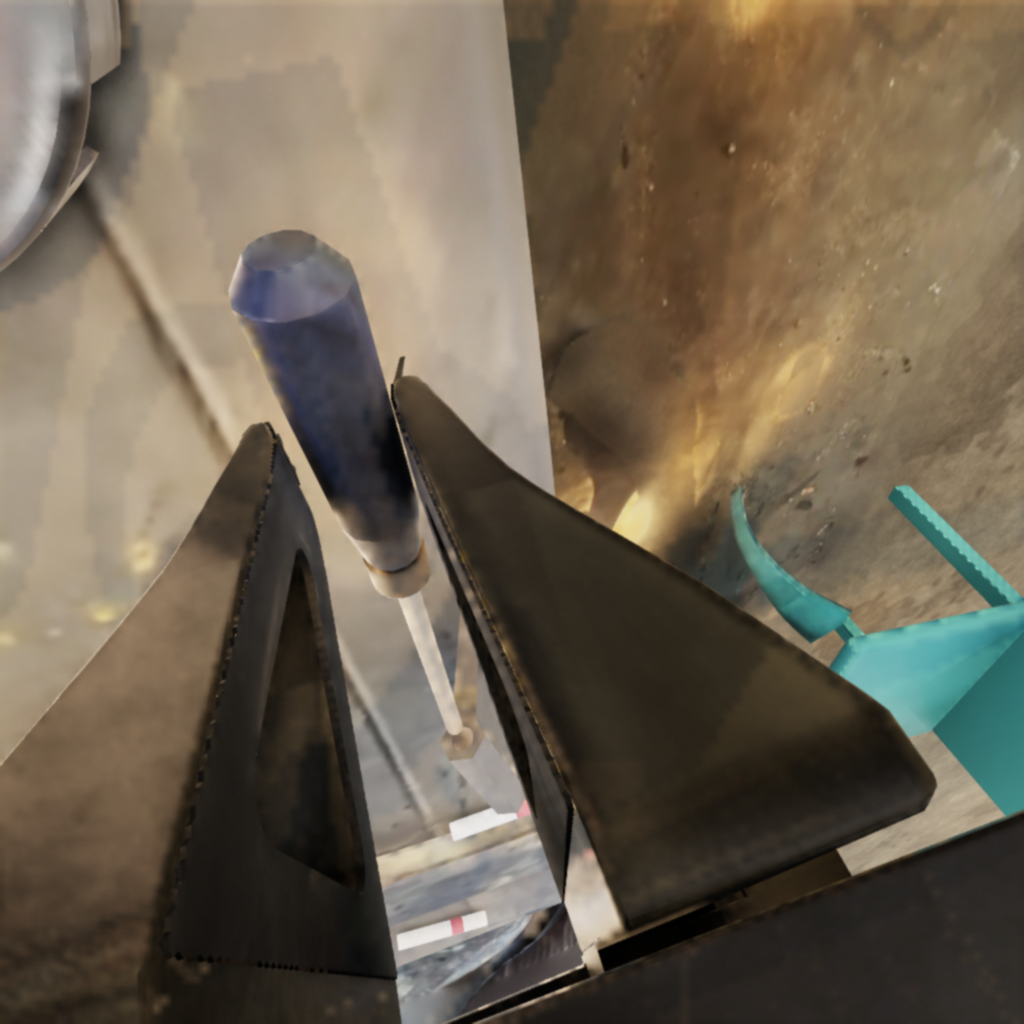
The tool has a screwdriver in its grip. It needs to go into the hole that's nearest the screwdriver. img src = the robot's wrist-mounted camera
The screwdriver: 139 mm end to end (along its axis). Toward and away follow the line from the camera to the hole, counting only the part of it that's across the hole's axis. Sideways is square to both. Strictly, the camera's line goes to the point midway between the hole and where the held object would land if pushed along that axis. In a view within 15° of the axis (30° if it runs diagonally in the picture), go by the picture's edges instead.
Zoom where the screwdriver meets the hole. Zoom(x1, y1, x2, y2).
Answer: zoom(370, 690, 480, 800)
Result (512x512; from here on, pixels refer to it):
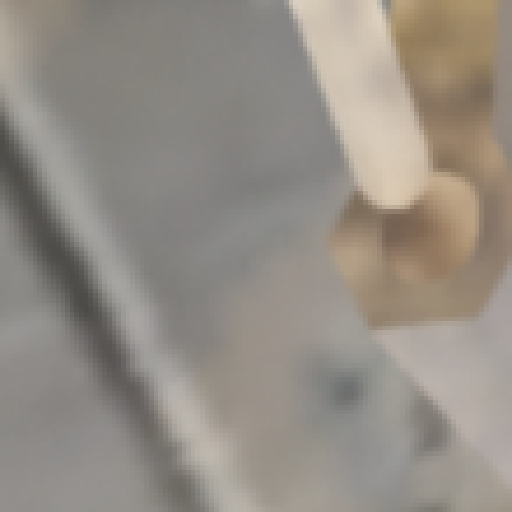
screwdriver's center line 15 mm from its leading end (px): (359, 77)
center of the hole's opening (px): (430, 227)
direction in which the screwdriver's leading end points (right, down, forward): [0.06, 0.62, 0.78]
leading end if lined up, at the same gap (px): (414, 206)
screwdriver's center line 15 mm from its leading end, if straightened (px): (301, 60)
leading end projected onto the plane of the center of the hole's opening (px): (412, 195)
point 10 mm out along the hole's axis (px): (371, 154)
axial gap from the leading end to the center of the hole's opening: 3 mm
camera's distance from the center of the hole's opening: 18.6 cm
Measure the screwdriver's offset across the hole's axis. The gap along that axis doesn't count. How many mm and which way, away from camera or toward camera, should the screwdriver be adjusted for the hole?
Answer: 2 mm toward the camera.
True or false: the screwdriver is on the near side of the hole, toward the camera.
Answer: False
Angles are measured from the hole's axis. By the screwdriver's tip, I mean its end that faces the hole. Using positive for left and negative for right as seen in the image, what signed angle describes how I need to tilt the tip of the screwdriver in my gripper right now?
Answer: -7°
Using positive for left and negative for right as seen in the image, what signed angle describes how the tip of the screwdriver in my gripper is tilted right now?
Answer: 7°
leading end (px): (395, 175)
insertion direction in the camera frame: [0.29, 0.66, 0.69]
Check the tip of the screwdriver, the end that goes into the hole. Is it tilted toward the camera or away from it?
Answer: Away from it
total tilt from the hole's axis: 14 degrees
